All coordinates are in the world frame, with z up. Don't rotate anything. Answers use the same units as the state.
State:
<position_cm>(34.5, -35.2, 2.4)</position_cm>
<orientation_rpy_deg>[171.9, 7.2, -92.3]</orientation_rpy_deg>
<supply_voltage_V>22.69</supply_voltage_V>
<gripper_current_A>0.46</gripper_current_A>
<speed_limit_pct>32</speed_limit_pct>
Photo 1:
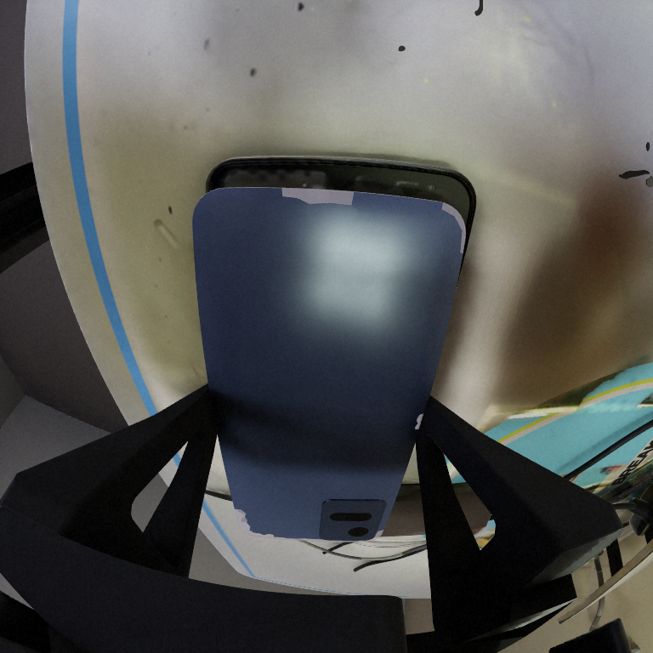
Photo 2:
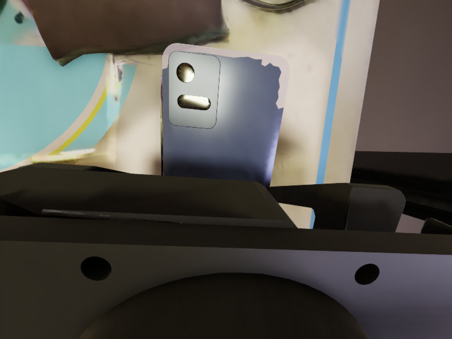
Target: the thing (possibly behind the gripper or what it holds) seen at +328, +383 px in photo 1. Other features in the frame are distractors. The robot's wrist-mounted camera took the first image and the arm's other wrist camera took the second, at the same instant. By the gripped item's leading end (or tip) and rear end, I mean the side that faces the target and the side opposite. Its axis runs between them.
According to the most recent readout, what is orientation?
[171.9, 7.2, -92.3]

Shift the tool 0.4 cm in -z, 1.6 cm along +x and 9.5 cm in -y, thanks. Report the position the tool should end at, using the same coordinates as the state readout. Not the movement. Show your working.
Now at (34.5, -35.2, 2.4)
Move by (1.6, -9.5, -0.4)
x: 34.5 + 1.6 = 36.1
y: -35.2 - 9.5 = -44.7
z: 2.4 - 0.4 = 2.0
Answer: (36.1, -44.7, 2.0)

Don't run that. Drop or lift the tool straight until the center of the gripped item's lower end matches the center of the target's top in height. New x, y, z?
(34.5, -35.2, 0.0)
